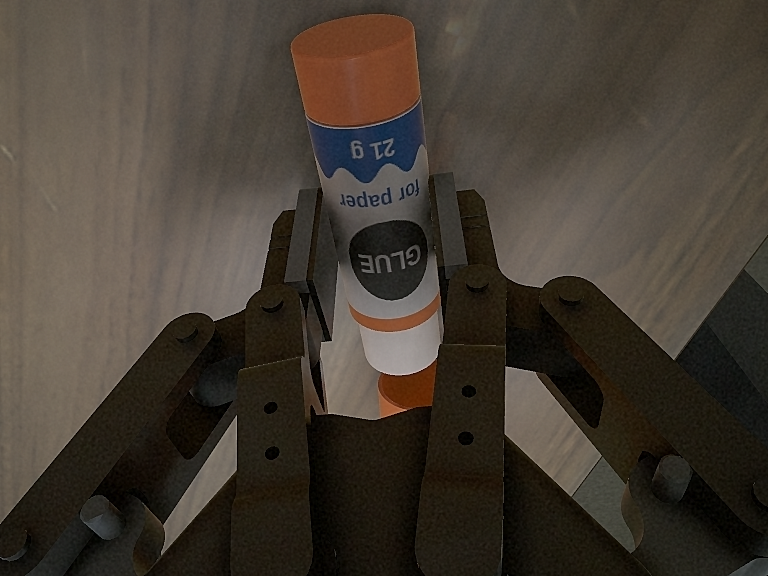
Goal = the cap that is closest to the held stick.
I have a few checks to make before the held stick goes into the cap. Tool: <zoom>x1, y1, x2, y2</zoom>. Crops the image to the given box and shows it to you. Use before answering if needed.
<zoom>230, 80, 630, 480</zoom>
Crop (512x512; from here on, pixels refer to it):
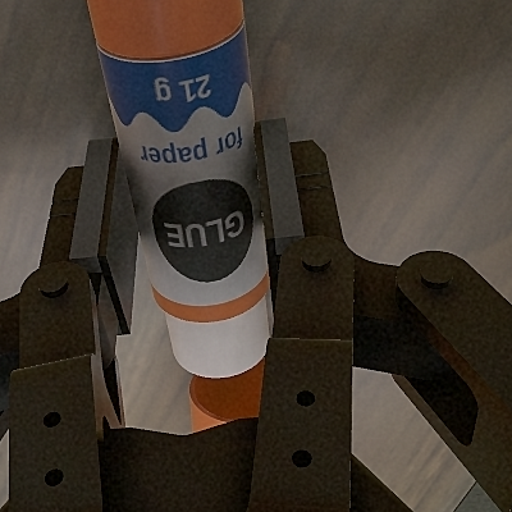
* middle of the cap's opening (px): (242, 386)
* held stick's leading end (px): (220, 341)
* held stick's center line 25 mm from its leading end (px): (208, 266)
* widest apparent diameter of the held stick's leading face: 97 px
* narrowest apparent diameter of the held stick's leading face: 69 px
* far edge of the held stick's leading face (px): (219, 308)
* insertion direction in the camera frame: [0.04, 0.86, 0.51]
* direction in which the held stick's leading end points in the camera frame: [0.13, 0.76, 0.63]
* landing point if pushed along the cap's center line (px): (222, 382)
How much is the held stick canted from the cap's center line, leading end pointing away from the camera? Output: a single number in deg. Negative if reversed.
+9
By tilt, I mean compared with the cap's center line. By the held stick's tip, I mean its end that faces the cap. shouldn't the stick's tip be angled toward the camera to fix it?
yes
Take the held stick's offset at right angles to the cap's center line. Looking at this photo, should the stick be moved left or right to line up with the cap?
It should be moved right.
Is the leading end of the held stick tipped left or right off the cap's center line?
right
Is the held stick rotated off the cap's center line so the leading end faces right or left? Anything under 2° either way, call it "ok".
right
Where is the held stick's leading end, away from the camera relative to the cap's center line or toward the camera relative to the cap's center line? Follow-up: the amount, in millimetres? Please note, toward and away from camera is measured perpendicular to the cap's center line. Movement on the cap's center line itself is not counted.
1.8 mm away
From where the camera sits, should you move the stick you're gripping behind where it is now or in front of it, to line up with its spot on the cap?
In front
